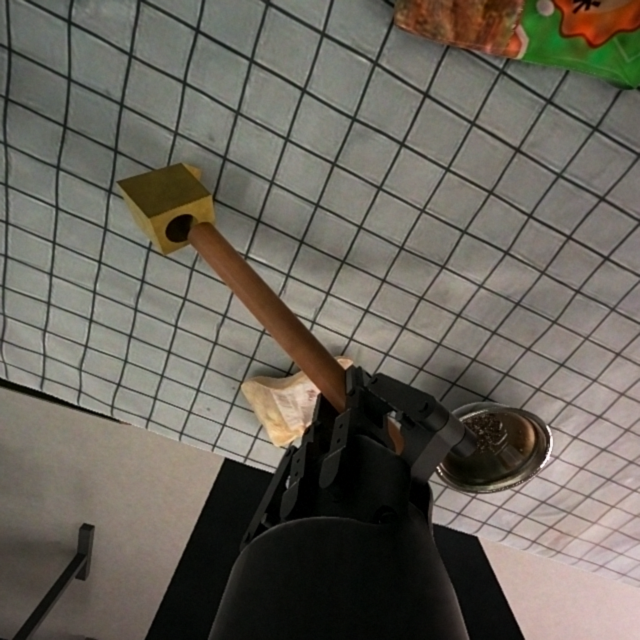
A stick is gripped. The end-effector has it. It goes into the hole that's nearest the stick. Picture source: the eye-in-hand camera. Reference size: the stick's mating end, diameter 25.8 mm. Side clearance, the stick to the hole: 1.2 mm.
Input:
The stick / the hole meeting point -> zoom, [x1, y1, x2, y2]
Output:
[130, 180, 270, 320]
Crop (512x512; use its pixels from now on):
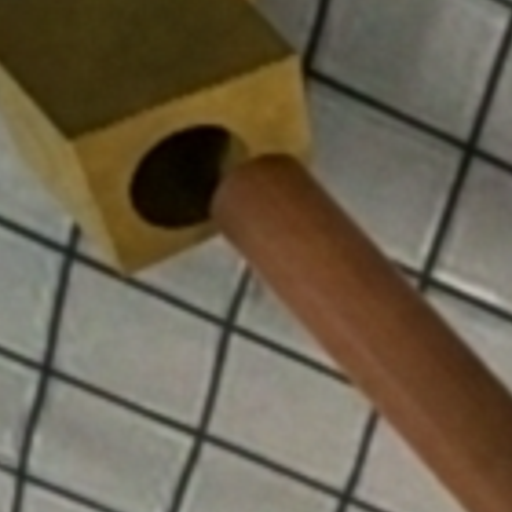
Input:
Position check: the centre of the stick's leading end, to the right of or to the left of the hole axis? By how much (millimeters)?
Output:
right, 8.7 mm
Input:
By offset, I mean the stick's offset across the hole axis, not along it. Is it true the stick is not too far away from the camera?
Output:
No
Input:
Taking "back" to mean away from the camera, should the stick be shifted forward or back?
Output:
forward
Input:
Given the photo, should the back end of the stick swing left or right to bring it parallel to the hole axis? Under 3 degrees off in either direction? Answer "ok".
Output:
ok
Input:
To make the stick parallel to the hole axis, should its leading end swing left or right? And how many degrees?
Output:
0 degrees
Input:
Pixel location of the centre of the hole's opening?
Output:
(192, 178)
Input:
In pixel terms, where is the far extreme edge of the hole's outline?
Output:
(223, 210)
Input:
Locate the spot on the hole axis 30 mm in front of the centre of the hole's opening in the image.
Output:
(276, 271)
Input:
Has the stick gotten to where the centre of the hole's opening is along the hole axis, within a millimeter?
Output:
yes
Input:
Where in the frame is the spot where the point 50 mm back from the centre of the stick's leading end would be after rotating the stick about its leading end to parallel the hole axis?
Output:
(392, 340)
